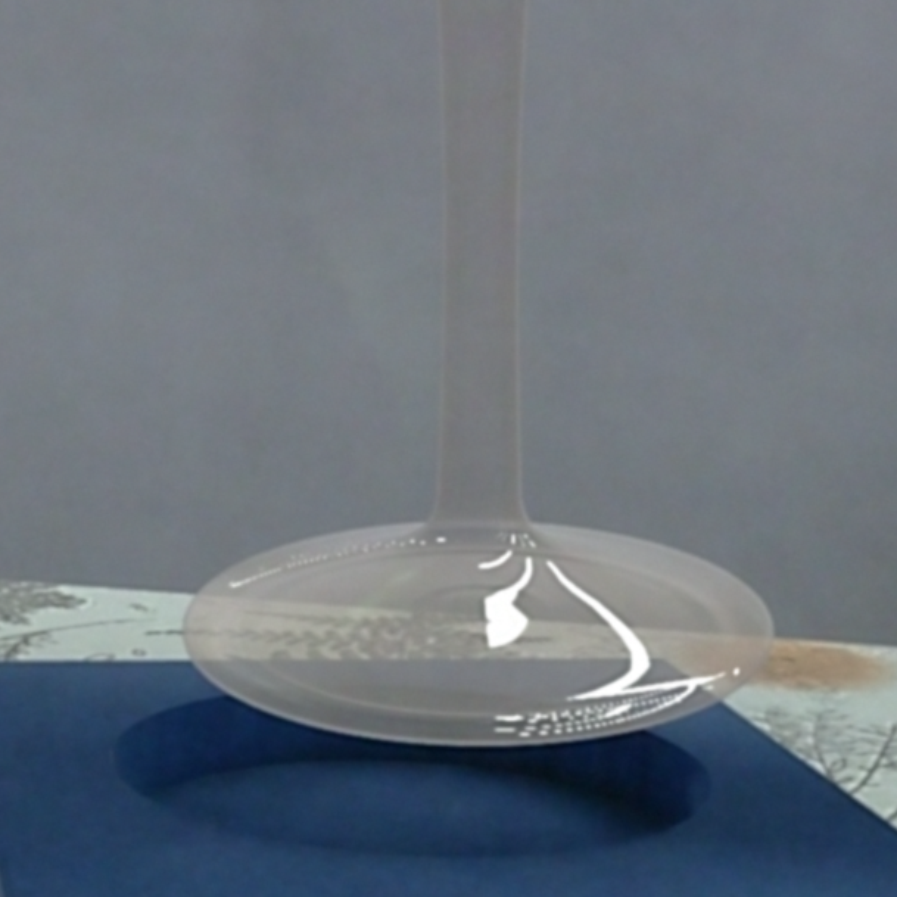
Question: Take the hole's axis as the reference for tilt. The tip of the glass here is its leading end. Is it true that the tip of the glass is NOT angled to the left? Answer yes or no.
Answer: yes

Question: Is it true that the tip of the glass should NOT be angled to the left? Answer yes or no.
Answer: no

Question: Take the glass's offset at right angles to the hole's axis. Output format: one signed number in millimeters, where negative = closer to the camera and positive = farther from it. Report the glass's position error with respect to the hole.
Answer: 5.6

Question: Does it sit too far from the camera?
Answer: Yes.

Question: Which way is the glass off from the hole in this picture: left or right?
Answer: right

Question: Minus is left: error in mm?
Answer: 6.8 mm

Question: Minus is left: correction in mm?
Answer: -6.8 mm

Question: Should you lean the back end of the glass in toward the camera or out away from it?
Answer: away

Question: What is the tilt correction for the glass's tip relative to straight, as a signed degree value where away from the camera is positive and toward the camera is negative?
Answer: -8°
